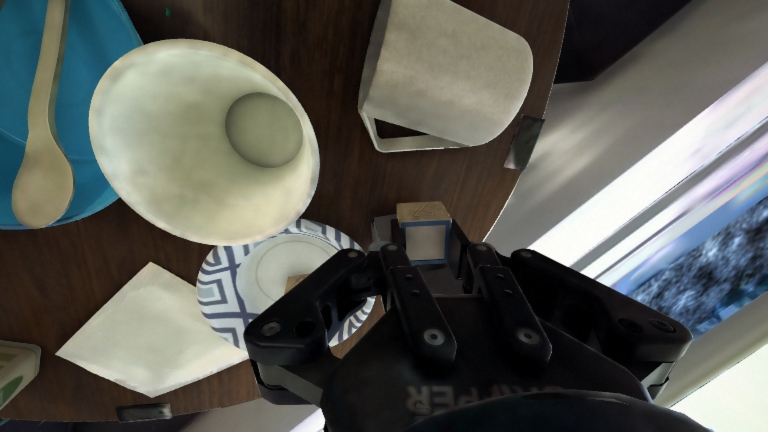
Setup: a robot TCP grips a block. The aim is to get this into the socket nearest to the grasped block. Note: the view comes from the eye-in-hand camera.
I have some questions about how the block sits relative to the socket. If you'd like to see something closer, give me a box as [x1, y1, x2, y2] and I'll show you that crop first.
[320, 180, 500, 360]
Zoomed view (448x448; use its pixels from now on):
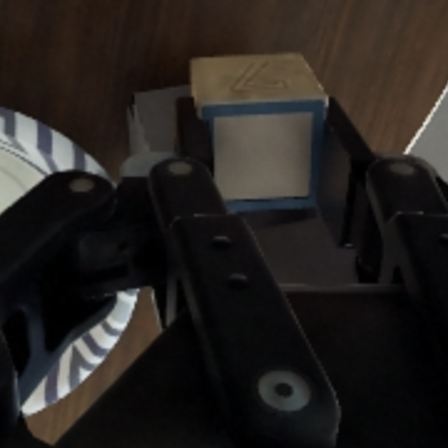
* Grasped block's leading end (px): [253, 180]
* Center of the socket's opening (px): [251, 187]
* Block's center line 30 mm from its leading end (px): [255, 76]
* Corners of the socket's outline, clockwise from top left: [187, 159], [283, 142], [322, 217], [213, 238]
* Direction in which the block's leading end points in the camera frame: [0.04, 0.92, 0.40]
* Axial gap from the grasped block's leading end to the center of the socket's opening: 22.9 mm

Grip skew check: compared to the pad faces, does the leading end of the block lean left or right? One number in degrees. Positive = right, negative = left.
3

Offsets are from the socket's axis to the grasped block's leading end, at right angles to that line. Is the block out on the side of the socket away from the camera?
No

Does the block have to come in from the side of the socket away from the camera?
No

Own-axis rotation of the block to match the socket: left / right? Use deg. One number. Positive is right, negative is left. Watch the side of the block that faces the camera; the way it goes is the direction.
9

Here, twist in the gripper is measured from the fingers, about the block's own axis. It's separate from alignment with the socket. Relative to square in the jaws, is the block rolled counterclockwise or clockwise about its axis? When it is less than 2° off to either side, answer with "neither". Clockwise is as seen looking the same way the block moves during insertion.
neither

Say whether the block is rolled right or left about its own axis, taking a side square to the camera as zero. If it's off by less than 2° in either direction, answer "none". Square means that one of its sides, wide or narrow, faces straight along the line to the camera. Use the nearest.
Right

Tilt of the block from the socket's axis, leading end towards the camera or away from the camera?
Towards

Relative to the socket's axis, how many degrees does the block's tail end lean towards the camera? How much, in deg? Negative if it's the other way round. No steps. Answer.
-16
